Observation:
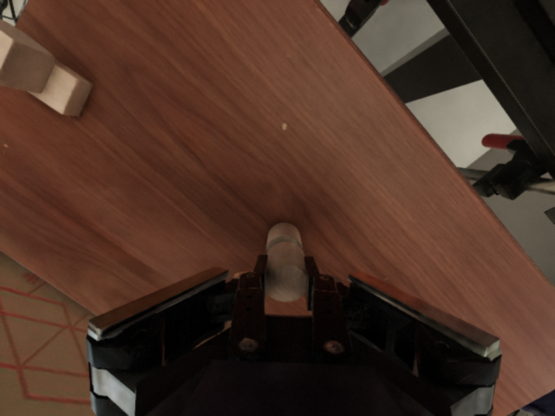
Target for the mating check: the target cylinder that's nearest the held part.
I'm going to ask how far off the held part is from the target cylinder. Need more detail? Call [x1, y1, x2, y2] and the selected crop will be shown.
[230, 200, 330, 300]
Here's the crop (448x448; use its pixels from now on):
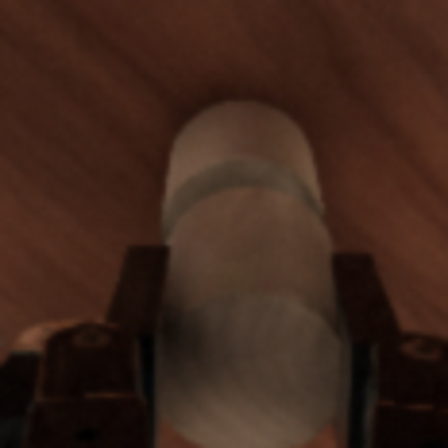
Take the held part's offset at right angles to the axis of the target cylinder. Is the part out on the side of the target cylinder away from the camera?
Yes
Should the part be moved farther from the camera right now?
No
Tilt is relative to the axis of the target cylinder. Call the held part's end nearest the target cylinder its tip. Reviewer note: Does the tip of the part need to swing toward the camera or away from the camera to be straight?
The tip needs to swing 3.5° away from the camera.
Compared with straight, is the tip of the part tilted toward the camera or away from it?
The tip is tilted 3.5° toward the camera.
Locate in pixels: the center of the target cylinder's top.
[243, 235]
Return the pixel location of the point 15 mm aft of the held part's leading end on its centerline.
[250, 313]
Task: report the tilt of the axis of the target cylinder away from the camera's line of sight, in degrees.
27.3
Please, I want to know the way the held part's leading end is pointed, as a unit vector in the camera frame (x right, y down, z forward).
[0.03, -0.34, 0.94]
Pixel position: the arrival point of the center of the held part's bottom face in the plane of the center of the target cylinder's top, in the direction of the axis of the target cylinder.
[249, 248]
